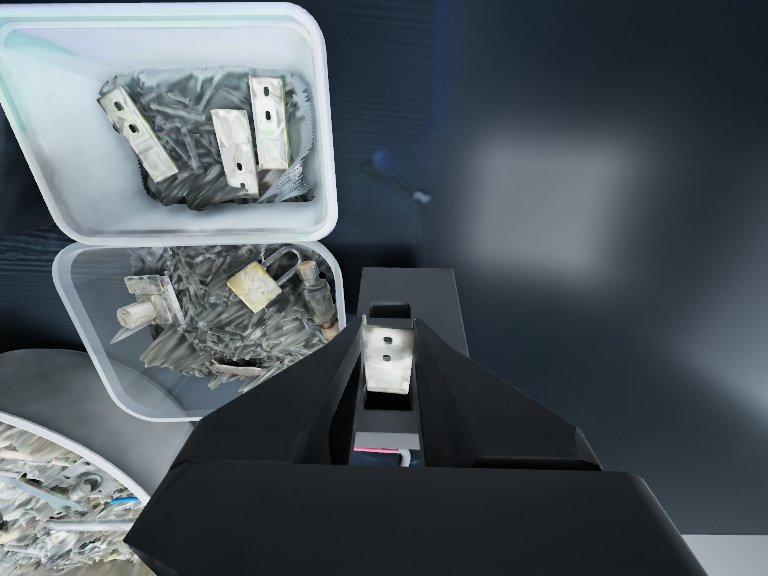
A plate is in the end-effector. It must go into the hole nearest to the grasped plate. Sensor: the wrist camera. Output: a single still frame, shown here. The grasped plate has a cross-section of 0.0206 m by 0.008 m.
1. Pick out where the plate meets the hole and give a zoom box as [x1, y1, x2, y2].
[300, 300, 460, 460]
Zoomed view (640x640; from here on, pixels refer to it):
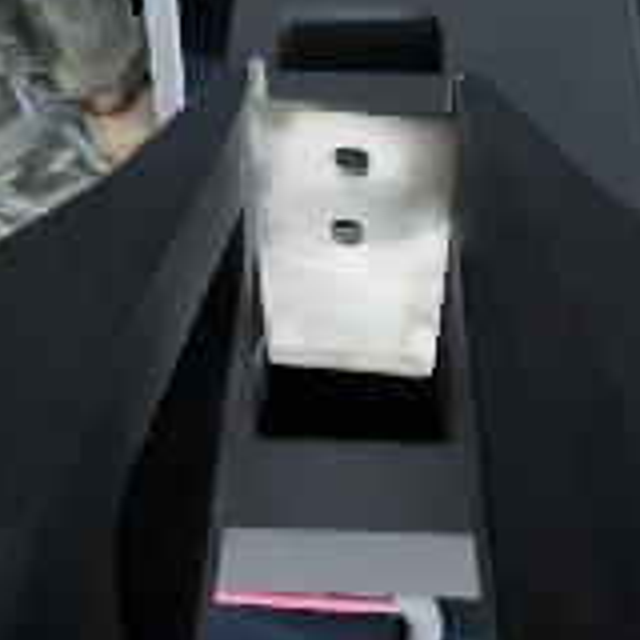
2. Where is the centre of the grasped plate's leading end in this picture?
(352, 341)
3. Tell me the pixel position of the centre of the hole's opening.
(350, 386)
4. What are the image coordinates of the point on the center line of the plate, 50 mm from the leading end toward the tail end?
(354, 110)
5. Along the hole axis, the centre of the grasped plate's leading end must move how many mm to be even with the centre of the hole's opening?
3 mm
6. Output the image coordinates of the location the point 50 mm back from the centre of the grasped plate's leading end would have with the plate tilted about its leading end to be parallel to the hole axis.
(353, 100)
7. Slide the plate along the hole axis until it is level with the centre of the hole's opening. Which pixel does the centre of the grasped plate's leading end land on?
(352, 351)
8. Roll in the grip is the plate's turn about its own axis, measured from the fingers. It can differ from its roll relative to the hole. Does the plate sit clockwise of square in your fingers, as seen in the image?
Yes
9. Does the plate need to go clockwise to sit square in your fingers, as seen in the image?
No
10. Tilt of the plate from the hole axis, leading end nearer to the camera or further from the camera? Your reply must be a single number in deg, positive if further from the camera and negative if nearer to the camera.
1
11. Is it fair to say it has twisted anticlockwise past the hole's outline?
No
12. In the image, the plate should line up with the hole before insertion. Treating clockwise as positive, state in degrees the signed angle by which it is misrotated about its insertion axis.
+4°
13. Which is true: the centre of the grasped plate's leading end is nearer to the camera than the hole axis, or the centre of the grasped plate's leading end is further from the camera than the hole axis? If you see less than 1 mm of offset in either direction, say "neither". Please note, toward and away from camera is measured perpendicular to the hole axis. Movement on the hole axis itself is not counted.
Further
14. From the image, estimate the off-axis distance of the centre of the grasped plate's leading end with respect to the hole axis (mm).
5 mm
